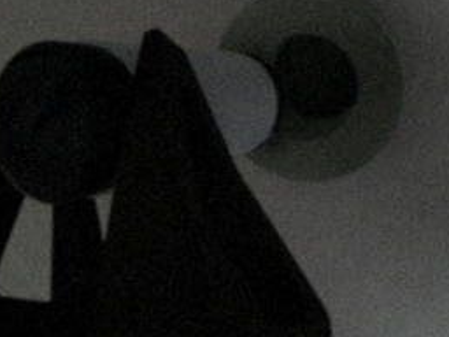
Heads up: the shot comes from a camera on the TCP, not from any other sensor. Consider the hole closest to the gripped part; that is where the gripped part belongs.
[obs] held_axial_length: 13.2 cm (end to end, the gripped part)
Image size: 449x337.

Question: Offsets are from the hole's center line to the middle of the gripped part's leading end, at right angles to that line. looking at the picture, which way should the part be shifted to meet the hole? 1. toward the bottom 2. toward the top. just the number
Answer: 2
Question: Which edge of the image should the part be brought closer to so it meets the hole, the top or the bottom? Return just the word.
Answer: top
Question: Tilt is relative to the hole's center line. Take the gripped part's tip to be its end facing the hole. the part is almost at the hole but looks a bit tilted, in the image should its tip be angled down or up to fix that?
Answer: its tip should be angled up.
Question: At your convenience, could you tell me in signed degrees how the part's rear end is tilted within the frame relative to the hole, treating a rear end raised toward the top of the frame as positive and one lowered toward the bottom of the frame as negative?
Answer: +10°
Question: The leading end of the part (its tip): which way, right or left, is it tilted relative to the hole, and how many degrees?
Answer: Right, 2°
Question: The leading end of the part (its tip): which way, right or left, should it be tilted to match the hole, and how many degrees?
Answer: Left, 2°
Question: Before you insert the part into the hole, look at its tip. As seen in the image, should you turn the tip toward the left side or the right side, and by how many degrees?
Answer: The left side, 2 degrees
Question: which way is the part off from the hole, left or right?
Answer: left
